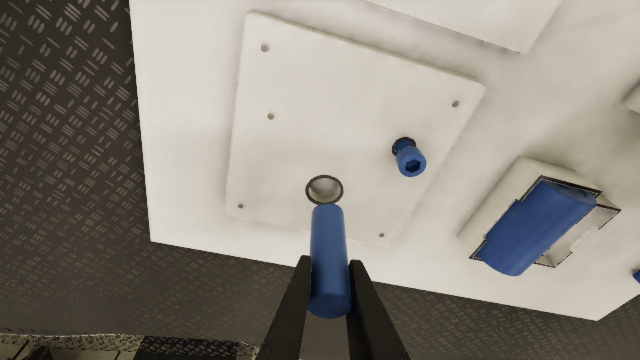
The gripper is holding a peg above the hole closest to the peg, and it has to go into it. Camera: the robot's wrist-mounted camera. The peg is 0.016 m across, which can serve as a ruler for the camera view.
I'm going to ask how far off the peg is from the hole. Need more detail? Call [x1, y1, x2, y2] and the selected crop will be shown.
[240, 130, 430, 320]
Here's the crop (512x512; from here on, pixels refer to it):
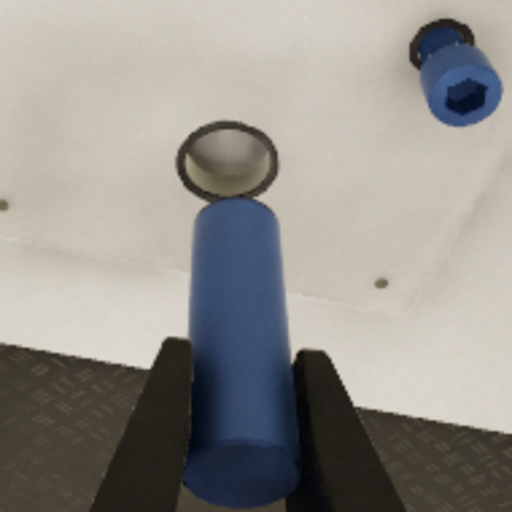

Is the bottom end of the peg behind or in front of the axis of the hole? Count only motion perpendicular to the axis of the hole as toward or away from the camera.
In front

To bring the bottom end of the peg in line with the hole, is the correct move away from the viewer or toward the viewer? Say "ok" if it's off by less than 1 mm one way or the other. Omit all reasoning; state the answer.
Away

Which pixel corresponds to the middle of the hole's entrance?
(227, 164)

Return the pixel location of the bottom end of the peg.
(236, 228)

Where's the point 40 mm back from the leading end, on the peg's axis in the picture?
(239, 420)

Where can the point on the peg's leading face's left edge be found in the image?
(192, 229)

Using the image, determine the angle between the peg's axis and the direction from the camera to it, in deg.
42°

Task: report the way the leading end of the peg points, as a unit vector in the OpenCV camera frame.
[0.01, -0.57, 0.82]

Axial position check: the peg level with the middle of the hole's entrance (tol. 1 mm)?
No

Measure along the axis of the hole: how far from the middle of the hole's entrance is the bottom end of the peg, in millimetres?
24.3 mm

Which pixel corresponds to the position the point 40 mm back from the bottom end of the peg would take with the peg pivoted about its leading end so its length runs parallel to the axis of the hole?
(241, 419)

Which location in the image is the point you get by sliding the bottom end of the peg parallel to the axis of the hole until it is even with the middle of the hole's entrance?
(233, 150)
